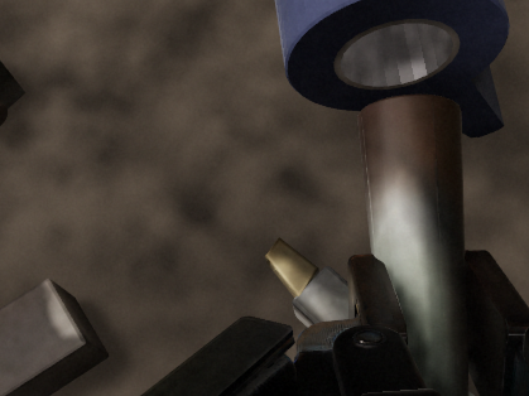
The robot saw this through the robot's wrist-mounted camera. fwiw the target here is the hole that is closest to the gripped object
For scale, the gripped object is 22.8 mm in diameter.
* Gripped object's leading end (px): (408, 113)
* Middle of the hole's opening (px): (396, 56)
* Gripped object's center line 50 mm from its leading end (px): (423, 341)
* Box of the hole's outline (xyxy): [340, 23, 453, 86]
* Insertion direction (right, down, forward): [-0.13, -0.93, 0.33]
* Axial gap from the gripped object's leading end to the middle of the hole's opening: 14 mm
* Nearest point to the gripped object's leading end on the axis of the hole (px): (407, 110)
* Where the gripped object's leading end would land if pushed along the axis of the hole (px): (397, 60)
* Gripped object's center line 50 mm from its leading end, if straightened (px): (453, 335)
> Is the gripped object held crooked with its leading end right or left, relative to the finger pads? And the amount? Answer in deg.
Right, 1 degree
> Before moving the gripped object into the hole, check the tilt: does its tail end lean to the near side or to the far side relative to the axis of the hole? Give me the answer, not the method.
Far side
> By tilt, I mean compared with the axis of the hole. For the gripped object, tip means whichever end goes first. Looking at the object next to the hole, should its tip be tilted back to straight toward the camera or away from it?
Its tip should be tilted back away from the camera.
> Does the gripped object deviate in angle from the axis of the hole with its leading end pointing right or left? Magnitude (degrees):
Right, 7 degrees
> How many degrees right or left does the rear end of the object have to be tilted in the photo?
7° right.
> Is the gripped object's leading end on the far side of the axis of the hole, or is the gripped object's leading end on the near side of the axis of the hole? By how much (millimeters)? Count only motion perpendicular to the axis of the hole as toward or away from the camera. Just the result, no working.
Far side, 2 mm
